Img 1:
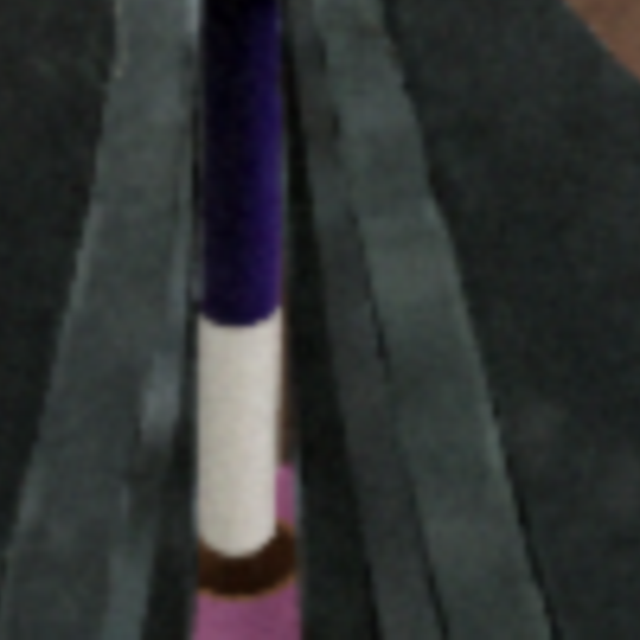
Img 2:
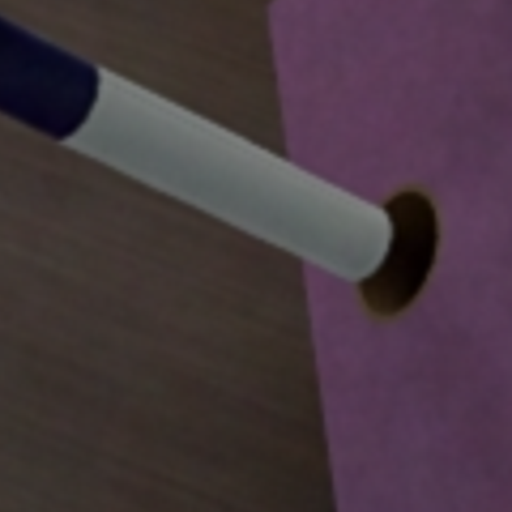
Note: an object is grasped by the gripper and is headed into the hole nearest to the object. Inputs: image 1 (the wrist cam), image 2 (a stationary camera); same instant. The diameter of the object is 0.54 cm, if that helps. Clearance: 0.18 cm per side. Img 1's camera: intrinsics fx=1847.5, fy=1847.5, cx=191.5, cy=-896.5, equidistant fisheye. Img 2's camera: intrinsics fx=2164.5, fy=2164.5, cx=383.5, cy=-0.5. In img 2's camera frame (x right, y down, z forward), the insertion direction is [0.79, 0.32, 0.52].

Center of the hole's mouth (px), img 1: [236, 554]
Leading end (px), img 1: [236, 526]
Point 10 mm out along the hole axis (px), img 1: [236, 462]
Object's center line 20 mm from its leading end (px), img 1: [237, 358]
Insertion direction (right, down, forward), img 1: [0.01, 1.00, 0.02]
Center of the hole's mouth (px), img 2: [397, 252]
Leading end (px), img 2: [363, 244]
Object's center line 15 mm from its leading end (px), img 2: [203, 165]
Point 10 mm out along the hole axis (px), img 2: [282, 214]
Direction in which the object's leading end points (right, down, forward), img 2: [0.70, 0.41, 0.59]
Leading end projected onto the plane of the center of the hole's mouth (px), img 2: [395, 254]
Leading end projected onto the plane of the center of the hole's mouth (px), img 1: [236, 551]
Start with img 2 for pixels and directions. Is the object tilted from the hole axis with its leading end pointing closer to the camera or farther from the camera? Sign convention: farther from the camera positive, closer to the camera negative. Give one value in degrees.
5
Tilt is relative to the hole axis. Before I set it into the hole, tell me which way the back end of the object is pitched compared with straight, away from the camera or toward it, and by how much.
Toward the camera by 5°
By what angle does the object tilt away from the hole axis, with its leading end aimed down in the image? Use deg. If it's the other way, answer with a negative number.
6
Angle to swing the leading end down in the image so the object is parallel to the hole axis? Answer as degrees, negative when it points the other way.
-6
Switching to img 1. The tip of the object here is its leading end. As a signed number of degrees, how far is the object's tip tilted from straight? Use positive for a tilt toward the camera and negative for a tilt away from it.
-8°
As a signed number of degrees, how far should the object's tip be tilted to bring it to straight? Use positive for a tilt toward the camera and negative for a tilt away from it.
+8°
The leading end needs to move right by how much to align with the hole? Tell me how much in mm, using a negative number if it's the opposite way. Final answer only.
0.0
